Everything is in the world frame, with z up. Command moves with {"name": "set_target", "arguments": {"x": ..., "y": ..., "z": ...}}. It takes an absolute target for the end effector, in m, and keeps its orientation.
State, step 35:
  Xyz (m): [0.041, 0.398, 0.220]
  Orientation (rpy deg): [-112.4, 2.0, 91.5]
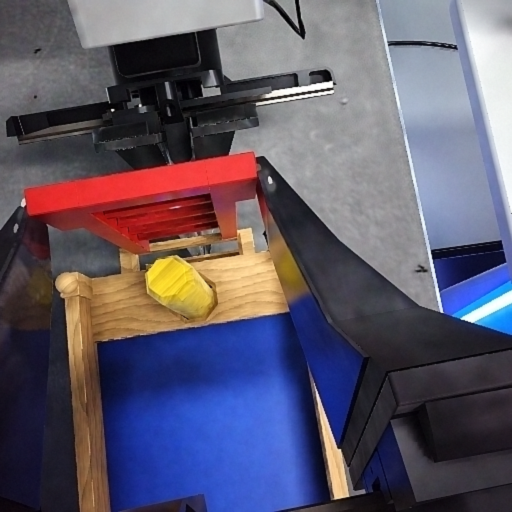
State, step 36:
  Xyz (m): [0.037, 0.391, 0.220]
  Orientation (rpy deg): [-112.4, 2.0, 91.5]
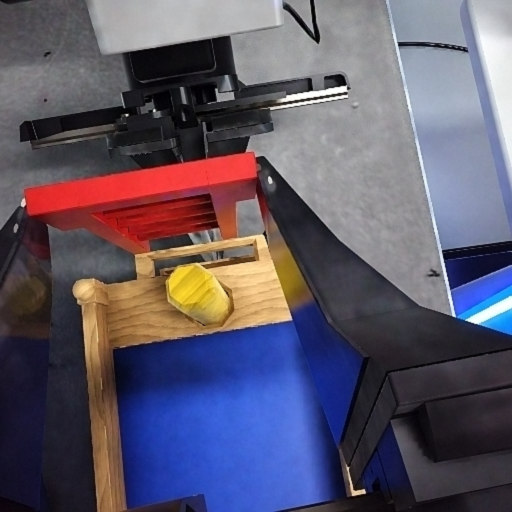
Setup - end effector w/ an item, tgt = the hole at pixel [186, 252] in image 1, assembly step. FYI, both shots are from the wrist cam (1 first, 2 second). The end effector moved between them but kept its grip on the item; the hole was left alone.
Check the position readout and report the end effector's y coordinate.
0.391 m
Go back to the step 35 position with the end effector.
{"name": "set_target", "arguments": {"x": 0.041, "y": 0.398, "z": 0.220}}
